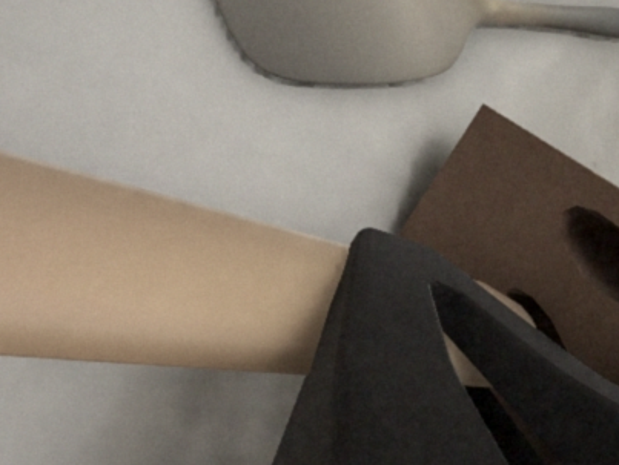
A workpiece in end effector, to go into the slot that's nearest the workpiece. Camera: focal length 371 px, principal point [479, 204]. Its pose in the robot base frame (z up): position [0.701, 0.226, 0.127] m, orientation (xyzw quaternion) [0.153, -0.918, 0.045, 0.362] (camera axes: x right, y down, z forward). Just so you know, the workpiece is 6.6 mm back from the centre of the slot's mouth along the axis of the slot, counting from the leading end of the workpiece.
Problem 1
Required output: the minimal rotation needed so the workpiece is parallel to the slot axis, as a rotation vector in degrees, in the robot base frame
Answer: [0, 0, 1]
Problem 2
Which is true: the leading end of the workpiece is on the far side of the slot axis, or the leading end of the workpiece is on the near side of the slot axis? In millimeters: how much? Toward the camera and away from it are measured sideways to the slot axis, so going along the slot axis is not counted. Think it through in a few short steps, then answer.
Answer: Leading end at [520, 334], slot at [532, 338]
Gap along the axis ≈ 6.6 mm
Pushed straight in, it lands at [540, 337]
Its miss has a component of 7.5 px to the near side
Scale that way ≈ 3.86 px/mm
Offset = 7.5 / 3.86 = 1.9 mm
Answer: Near side, 1.9 mm
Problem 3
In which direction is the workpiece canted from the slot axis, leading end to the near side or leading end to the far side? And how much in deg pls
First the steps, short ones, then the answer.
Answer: If it were straight, the workpiece would be seen about 38° from end-on
It's seen about 38° from end-on
Its tail end leans 38 - 38 = 0°
Answer: 0 degrees
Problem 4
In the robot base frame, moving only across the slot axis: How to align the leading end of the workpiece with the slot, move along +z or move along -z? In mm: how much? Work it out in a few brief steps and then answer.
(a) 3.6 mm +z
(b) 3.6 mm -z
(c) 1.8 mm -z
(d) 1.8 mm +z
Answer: Move toward the bottom of the picture ≈ 0.5 mm, along [0.00, 0.98, 0.18]
Move to the far side ≈ 1.9 mm, along [0.00, 0.18, -0.98]
z: 0.5 × 0.18 + 1.9 × -0.98 = -1.8 mm
Answer: c
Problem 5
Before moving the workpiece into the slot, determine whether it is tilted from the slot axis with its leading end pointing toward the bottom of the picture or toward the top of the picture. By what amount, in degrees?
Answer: Down, 2 degrees
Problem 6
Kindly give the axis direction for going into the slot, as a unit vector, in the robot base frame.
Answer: [-1.00, 0.00, 0.00]
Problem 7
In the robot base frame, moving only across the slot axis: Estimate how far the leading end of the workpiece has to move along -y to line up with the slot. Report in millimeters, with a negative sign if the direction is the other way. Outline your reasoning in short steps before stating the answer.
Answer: Move toward the bottom of the picture ≈ 0.5 mm, along [0.00, 0.98, 0.18]
Move to the far side ≈ 1.9 mm, along [0.00, 0.18, -0.98]
y: 0.5 × 0.98 + 1.9 × 0.18 = 0.8 mm
Answer: -0.8
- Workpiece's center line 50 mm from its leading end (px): [250, 285]
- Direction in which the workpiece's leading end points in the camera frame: [0.69, 0.34, 0.64]
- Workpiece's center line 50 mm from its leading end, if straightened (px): [246, 297]
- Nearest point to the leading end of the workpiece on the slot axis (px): [513, 335]
